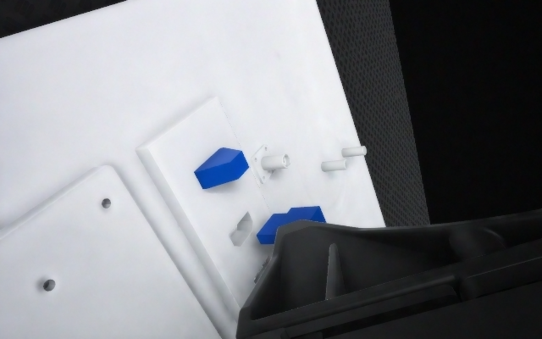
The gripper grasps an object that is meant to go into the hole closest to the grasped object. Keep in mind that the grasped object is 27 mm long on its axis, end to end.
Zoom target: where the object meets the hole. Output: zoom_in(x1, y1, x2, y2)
zoom_in(190, 180, 290, 280)
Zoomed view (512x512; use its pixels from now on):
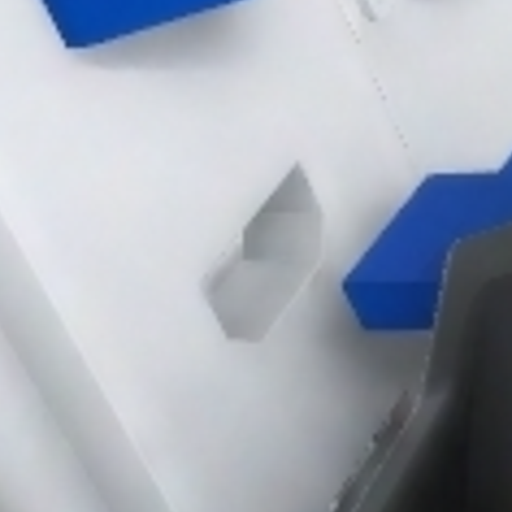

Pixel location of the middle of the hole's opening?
(272, 261)

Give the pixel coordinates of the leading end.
(403, 262)

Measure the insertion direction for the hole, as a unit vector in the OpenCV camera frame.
[-0.82, 0.08, 0.57]

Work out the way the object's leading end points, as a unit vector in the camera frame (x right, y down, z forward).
[-0.78, 0.11, 0.61]

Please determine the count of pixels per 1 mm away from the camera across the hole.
6.6

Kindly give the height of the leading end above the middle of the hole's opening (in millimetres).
11.6 mm

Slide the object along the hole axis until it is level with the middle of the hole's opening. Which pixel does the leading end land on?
(307, 260)

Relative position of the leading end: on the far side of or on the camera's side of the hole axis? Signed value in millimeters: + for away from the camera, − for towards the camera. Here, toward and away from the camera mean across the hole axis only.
5.5

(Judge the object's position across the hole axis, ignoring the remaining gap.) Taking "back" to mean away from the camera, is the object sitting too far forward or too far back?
too far back

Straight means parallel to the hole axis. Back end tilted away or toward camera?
toward
